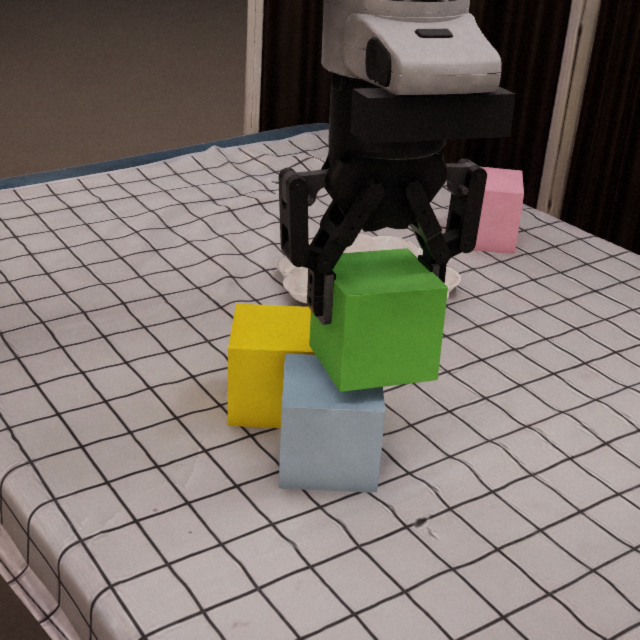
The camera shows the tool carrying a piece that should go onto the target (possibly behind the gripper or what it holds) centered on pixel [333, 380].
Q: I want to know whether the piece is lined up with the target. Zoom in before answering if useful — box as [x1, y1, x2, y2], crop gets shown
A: [220, 190, 490, 460]
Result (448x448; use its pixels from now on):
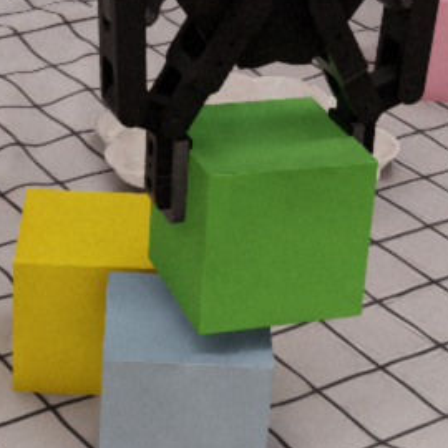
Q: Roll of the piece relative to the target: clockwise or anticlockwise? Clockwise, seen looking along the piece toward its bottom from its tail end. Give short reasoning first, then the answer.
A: Across its bottom, its midline runs from (171, 295) to (328, 278)
Matched to the target, that would run from (167, 282) to (335, 290)
So it's rolled about 18° anticlockwise
Answer: anticlockwise
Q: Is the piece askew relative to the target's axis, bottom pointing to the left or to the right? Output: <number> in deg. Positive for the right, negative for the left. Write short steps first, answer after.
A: Bottom at (251, 286)
50 mm back along its center line: (260, 179)
If it were straight, that would be at (260, 182)
The difference has a component of 0.4 px to the left
At about 2.43 px/mm, that's 0.4 / 2.43 = 0.2 mm
Its tail end leans asin(0.2 / 50) = 0° that way
Answer: 0
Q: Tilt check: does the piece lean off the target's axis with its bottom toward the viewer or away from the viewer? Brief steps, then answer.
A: If it were straight, the piece would be seen about 59° from end-on
It's seen about 62° from end-on
Its tail end leans 62 - 59 = 3° away from the viewer, so its bottom points toward the viewer
Answer: toward
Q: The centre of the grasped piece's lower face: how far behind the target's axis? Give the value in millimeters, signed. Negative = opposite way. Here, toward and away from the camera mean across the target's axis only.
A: 13.9
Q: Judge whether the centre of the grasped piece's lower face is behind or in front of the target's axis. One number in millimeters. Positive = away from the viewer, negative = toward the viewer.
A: 13.9
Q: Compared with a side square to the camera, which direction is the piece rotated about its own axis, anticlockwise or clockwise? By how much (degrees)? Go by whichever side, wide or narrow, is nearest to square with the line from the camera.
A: anticlockwise, 23°
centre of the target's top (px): (187, 316)
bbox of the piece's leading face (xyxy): [146, 242, 361, 336]
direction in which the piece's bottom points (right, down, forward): [-0.05, 0.90, 0.43]
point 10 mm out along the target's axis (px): (189, 296)
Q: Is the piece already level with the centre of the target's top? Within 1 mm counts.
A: no
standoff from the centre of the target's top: 8.6 mm
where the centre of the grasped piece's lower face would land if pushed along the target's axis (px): (249, 303)
